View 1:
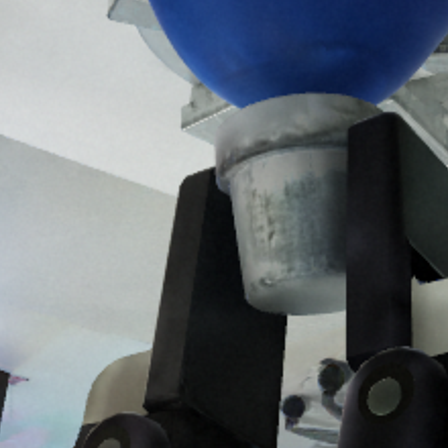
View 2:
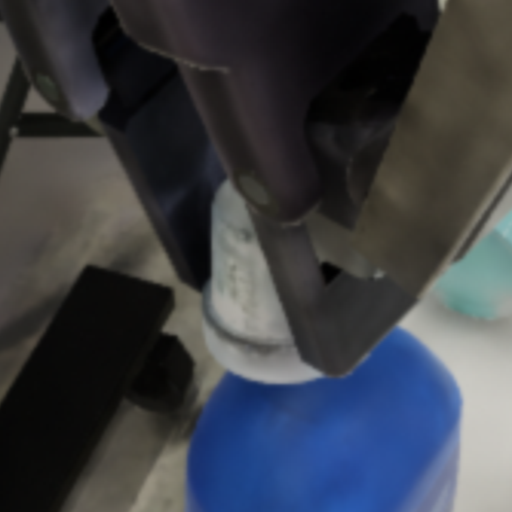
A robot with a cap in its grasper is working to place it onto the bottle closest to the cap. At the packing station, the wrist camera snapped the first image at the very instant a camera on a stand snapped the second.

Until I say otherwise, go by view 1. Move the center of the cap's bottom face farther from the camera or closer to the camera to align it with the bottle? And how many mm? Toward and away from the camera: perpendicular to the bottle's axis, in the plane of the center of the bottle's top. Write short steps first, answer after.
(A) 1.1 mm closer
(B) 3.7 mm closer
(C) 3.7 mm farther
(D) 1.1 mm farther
View 1: leading end at [302, 133], bottle at [275, 99]
View 2: leading end at [286, 328], bottle at [315, 373]
Let g be the gap along the axis, d the offset away from view 1's camera, and s the offset to the right in view 1
s ≈ 4.4 mm
In view 1 it looks 4.4 mm out along the axis: 0.88 g + 0.47 d - 0.01 s = 4.4
In view 2 it looks -4.6 mm across the axis (right is positive): 0.98 d - 0.22 s = -4.6
Solving: g = 7.0 mm, d = -3.7 mm
=> C

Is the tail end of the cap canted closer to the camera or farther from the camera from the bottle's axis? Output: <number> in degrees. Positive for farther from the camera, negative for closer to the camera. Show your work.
If it were straight, the cap would be seen about 64° from end-on
It's seen about 64° from end-on
Its tail end leans 64 - 64 = 0°
=> 0

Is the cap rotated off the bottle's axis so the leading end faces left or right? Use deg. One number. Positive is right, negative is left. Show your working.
Leading end at [302, 133]
20 mm back along its center line: [314, 266]
If it were straight, that would be at [291, 265]
The difference has a component of 22.5 px right
At about 7.42 px/mm, that's 22.5 / 7.42 = 3.0 mm
Its tail end leans asin(3.0 / 20) = 9° that way, so its leading end points left
=> -9

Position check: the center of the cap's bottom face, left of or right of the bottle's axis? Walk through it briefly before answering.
Leading end at [302, 133], bottle at [275, 99]
Gap along the axis ≈ 7.0 mm
Pushed straight on, it lands at [306, 90]
Its miss has a component of 30.1 px right
Scale that way ≈ 6.78 px/mm
Offset = 30.1 / 6.78 = 4.4 mm
=> right

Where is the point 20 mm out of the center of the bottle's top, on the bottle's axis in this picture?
[263, 224]

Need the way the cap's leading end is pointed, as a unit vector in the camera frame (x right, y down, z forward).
[-0.07, -0.85, 0.53]

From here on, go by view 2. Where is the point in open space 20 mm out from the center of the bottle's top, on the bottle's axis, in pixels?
[317, 289]

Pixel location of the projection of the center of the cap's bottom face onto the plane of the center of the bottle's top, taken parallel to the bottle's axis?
[286, 356]

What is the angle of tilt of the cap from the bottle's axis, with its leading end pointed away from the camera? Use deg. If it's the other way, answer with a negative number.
-9

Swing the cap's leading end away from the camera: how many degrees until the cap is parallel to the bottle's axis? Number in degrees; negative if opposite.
9

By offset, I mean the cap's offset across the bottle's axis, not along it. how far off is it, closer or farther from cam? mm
farther, 3.6 mm
